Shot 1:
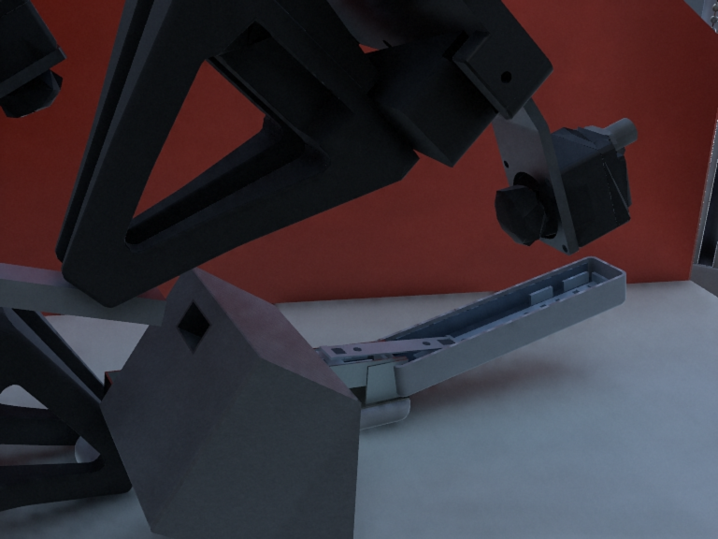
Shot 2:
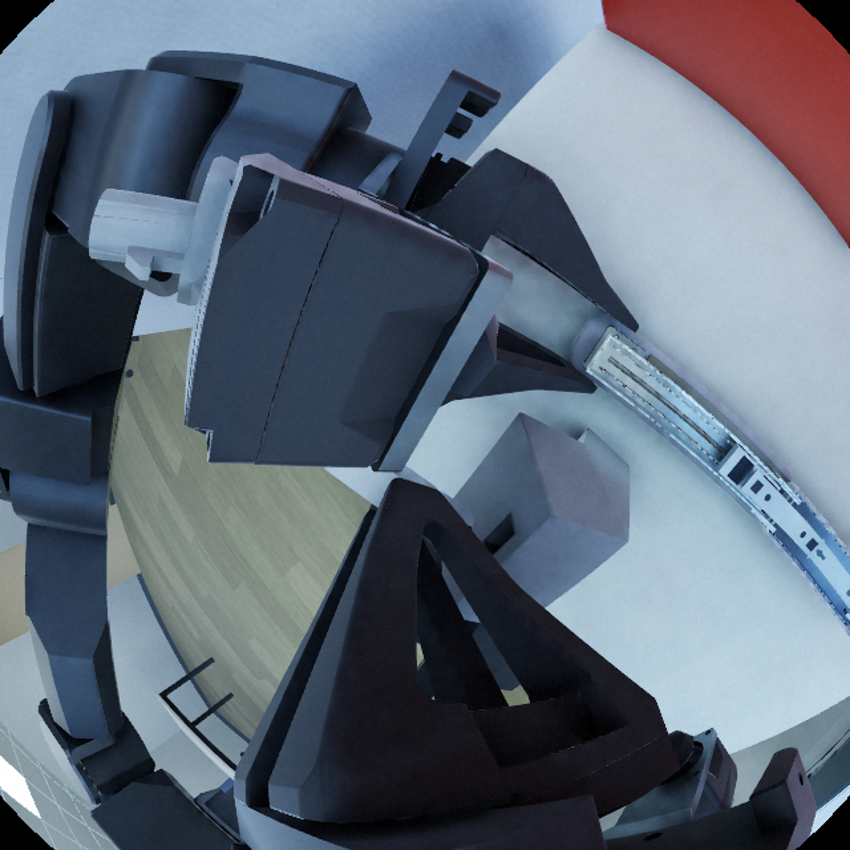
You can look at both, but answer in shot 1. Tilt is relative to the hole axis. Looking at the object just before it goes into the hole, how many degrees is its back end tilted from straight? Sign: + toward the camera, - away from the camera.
-9°
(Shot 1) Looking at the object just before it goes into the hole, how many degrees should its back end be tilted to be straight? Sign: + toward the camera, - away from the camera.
+9°
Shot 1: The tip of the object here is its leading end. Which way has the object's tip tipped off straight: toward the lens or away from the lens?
Toward the lens, by 9°.
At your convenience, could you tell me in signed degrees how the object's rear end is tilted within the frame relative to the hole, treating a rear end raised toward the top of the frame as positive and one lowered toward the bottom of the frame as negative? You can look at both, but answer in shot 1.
-16°
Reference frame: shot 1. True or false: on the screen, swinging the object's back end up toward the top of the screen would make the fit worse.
False
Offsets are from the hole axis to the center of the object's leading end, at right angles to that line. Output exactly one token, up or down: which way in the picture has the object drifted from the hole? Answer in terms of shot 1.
up
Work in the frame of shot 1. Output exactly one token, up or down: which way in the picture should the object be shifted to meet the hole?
down
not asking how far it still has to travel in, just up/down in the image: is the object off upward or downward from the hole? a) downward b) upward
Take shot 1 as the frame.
b
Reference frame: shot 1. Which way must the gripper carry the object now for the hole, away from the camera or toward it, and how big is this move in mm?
Away from the camera, 2.2 mm.
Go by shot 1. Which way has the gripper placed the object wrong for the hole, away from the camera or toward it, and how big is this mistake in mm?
Toward the camera, 2.2 mm.
